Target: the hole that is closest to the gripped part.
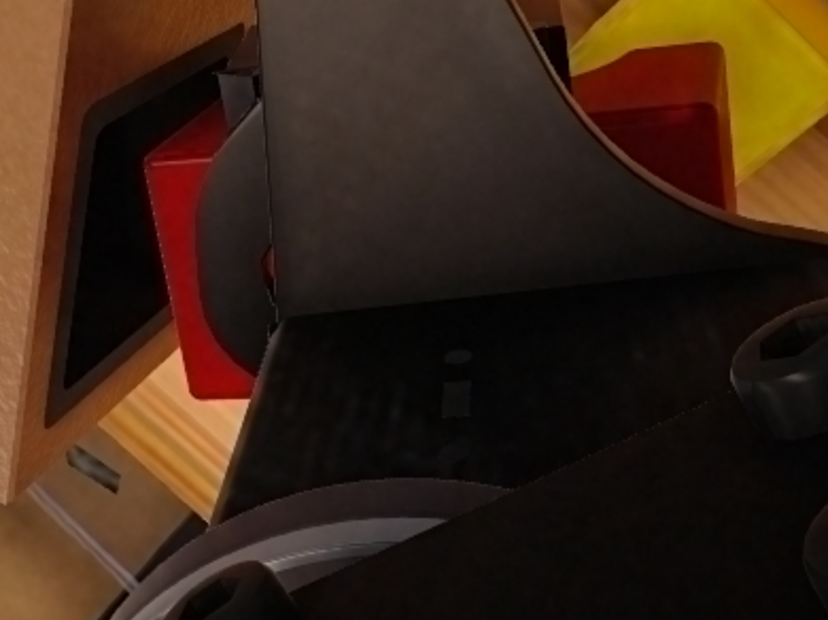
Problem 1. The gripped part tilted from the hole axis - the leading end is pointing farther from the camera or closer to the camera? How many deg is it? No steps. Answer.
Farther, 5°
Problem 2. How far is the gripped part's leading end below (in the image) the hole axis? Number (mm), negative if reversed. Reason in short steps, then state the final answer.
Leading end at (206, 239), hole at (149, 217)
Gap along the axis ≈ 8.1 mm
Pushed straight in, it lands at (147, 217)
Its miss has a component of 1.3 px down in the image
Scale that way ≈ 8.19 px/mm
Offset = 1.3 / 8.19 = 0.2 mm
Answer: 0.2
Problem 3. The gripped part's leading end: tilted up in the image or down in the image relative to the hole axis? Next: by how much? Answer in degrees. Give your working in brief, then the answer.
Leading end at (206, 239)
50 mm back along its center line: (629, 212)
If it were straight, that would be at (606, 384)
The difference has a component of 168.1 px up in the image
At about 9.02 px/mm, that's 168.1 / 9.02 = 18.6 mm
Its rear end leans asin(18.6 / 50) = 22° that way, so its leading end points down in the image
Answer: Down, 22°
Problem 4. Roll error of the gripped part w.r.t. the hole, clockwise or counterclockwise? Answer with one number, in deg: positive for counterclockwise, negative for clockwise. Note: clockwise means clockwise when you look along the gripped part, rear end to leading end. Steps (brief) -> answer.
Across its leading end, its midline runs from (184, 120) to (228, 352)
Matched to the hole, that would run from (182, 121) to (229, 350)
So it's rolled about 2° clockwise
Answer: -2
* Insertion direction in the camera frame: [-0.91, -0.32, 0.27]
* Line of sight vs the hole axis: 69°
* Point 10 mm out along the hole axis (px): (222, 243)
